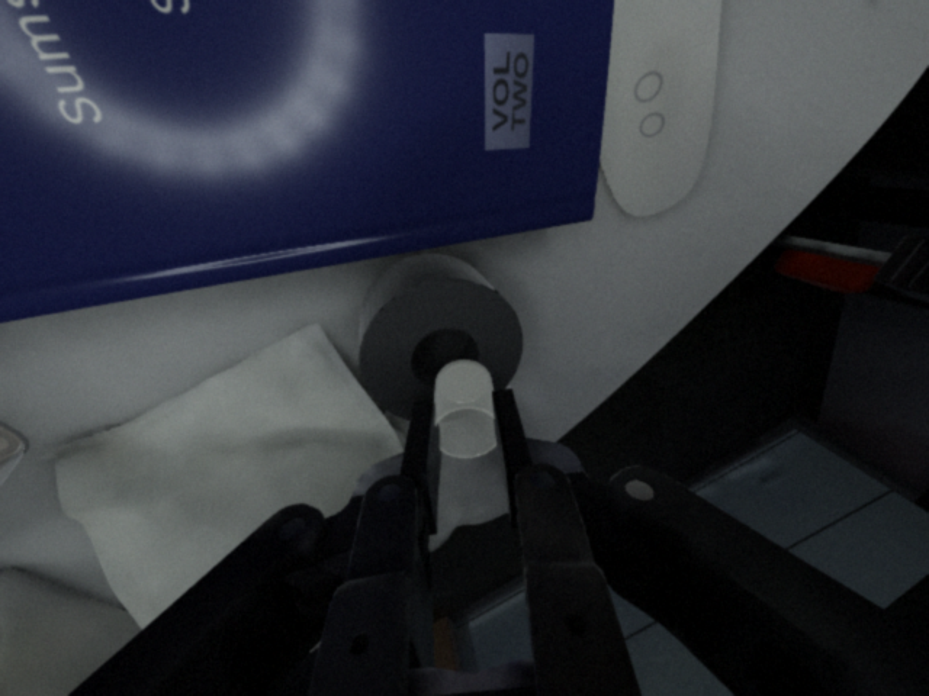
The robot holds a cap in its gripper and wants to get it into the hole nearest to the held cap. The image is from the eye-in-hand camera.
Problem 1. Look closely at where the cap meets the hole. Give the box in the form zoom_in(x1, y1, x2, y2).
zoom_in(370, 260, 550, 440)
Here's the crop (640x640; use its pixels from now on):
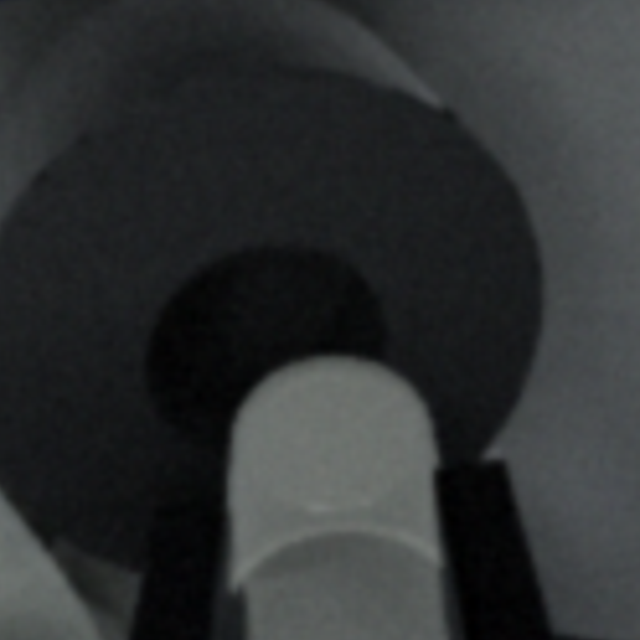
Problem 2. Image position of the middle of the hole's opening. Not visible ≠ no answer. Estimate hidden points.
(269, 356)
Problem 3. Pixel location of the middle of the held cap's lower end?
(332, 436)
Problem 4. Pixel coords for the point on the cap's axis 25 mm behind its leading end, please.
(341, 590)
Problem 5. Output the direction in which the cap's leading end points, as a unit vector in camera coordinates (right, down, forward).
[-0.04, -0.51, 0.86]
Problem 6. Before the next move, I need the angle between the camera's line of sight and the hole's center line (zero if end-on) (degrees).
33°
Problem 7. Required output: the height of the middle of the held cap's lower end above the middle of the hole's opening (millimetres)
5.4 mm
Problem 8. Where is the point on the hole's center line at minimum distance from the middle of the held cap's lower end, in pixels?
(280, 381)
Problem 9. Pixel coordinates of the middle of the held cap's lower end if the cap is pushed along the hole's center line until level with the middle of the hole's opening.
(320, 410)
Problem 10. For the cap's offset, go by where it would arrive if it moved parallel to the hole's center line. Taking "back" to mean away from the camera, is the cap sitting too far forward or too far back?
too far back
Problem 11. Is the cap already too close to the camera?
No
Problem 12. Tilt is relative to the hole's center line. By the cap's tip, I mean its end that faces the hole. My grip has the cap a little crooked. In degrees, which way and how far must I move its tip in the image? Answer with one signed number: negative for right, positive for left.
12°
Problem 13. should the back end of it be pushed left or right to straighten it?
right
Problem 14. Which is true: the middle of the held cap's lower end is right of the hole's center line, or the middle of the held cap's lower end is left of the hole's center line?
right
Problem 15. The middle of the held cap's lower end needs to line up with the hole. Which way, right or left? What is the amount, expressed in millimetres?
left, 2.9 mm
